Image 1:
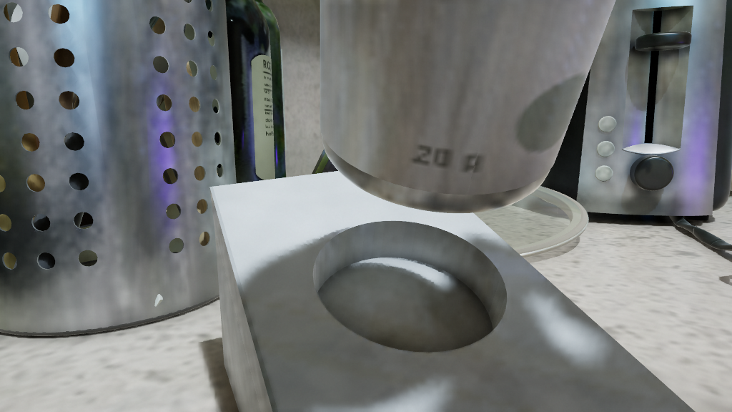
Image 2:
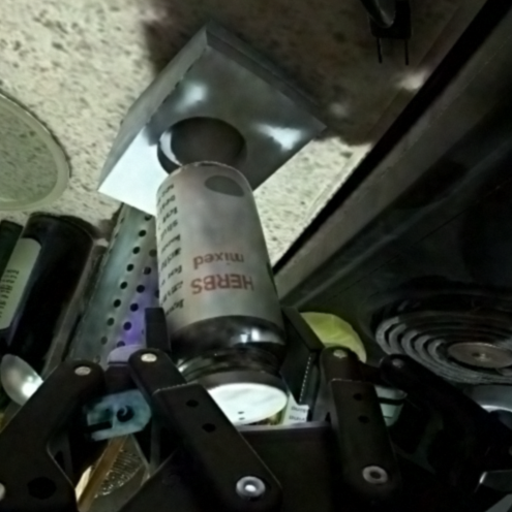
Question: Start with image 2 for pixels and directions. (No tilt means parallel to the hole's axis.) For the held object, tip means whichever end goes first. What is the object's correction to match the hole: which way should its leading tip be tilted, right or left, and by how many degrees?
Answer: Right, 5 degrees
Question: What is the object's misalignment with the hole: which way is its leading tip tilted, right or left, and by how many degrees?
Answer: Left, 5 degrees
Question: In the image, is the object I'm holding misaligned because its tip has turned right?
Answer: No
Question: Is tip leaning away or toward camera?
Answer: away
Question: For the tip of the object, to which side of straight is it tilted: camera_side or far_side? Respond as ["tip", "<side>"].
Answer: ["tip", "far_side"]
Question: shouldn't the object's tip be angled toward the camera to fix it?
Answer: yes
